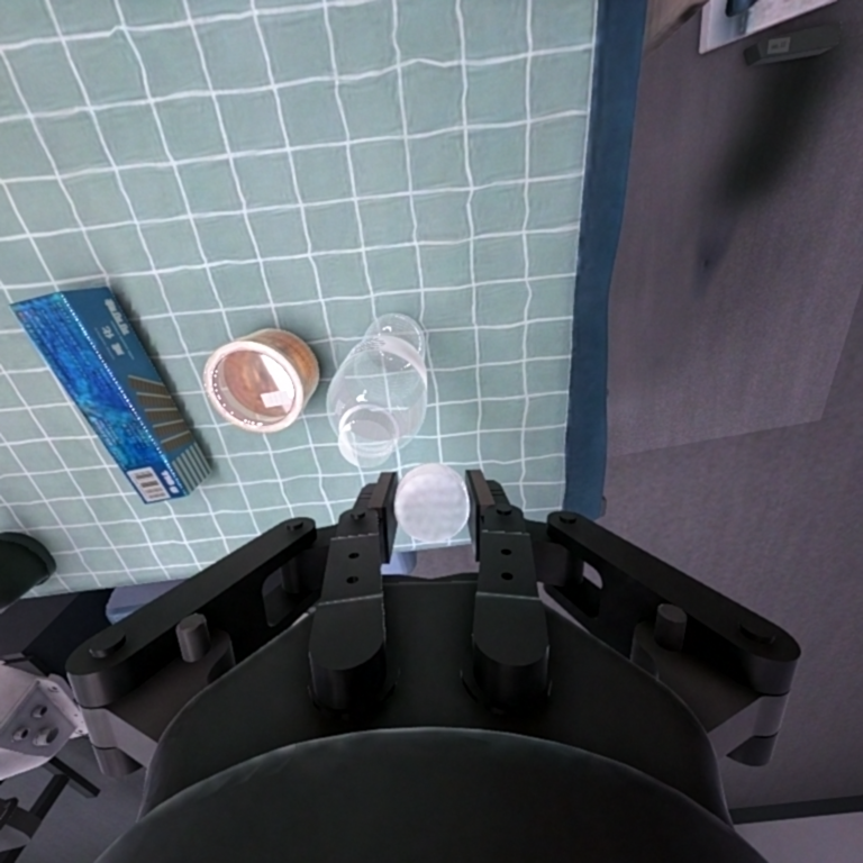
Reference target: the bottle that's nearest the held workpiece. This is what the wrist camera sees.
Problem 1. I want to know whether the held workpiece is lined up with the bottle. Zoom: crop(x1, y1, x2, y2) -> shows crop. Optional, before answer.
crop(310, 290, 630, 610)
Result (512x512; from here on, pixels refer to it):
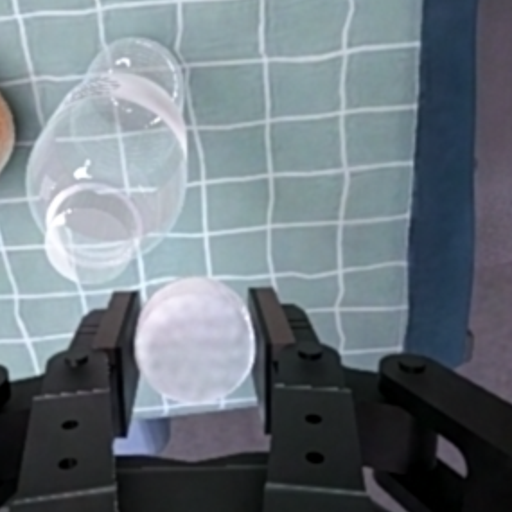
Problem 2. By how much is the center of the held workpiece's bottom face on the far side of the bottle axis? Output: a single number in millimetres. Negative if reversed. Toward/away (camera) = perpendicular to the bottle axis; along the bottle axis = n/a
6.7
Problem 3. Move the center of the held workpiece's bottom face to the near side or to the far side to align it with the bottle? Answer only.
near side
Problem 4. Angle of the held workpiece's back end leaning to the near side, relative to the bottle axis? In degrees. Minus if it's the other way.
13
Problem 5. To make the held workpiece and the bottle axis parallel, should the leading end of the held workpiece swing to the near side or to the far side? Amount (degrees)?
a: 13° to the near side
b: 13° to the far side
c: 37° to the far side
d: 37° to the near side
a
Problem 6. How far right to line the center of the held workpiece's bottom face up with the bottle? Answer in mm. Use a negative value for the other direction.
-32.5
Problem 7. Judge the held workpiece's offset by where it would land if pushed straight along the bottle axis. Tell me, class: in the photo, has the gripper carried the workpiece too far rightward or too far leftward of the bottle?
It has carried it too far rightward.
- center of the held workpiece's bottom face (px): (194, 329)
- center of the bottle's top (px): (88, 247)
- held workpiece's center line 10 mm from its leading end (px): (194, 345)
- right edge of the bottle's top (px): (132, 252)
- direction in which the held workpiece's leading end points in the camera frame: [-0.01, -0.23, 0.97]
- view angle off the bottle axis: 30°
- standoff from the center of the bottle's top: 25.8 mm
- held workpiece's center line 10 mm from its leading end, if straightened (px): (195, 352)
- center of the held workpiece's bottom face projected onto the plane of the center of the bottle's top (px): (192, 278)
